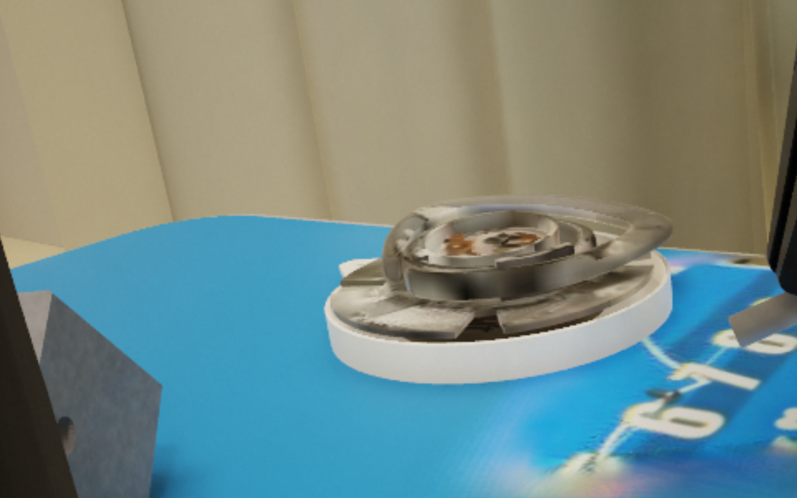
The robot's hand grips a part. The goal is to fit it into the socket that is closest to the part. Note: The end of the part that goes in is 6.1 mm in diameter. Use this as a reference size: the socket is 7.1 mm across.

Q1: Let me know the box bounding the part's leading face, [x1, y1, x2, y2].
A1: [727, 317, 741, 348]
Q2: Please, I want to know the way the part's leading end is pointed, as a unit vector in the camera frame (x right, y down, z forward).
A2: [-0.90, 0.42, 0.13]
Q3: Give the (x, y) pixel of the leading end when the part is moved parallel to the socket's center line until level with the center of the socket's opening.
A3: (51, 396)
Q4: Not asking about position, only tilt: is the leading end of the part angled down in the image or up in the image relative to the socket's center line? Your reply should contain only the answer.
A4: Down
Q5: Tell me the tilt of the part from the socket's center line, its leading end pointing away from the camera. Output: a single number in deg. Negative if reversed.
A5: 10
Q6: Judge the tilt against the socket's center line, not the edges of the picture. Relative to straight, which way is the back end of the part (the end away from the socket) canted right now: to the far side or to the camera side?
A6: Camera side
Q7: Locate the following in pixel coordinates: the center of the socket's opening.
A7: (65, 435)
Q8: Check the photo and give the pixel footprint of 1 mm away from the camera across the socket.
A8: 3.0
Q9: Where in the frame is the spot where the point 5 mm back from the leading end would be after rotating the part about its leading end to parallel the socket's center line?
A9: (762, 330)
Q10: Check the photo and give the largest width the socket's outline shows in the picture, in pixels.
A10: 40 px
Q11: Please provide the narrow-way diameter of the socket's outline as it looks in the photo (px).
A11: 21 px
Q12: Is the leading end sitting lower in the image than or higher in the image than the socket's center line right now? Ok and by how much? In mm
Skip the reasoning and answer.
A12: Higher, 7 mm
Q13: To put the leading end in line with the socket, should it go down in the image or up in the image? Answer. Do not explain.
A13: Down
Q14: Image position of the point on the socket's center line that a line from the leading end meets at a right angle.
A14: (735, 373)
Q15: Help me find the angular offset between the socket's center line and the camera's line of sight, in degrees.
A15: 62°
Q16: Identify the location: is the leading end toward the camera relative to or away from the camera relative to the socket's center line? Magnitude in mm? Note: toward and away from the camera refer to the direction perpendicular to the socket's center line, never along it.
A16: Toward, 4 mm
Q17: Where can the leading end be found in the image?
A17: (734, 333)
